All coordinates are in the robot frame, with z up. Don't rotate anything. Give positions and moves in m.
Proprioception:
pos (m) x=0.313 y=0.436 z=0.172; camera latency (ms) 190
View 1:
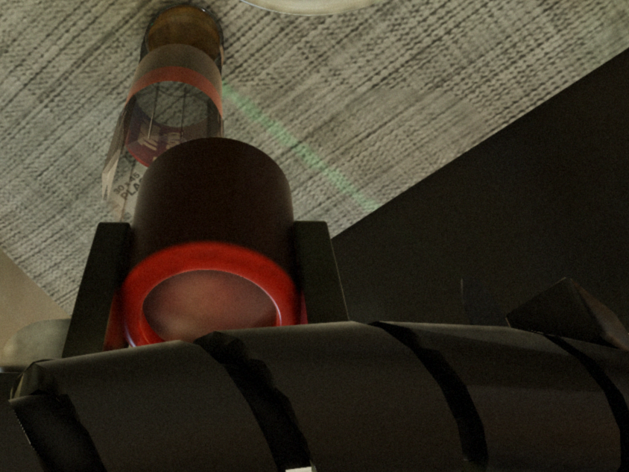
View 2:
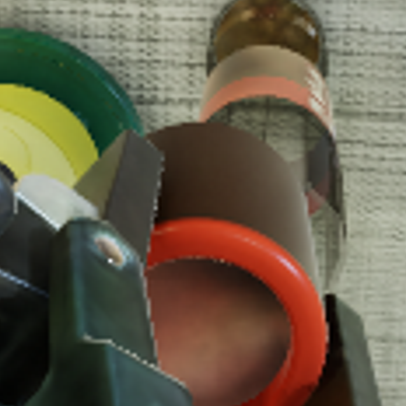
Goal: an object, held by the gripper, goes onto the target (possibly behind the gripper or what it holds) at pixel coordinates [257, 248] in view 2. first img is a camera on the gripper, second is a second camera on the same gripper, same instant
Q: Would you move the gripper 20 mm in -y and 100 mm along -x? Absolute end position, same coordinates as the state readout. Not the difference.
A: x=0.213 y=0.416 z=0.172

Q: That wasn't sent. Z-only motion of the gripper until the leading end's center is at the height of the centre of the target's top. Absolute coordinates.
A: x=0.313 y=0.436 z=0.165
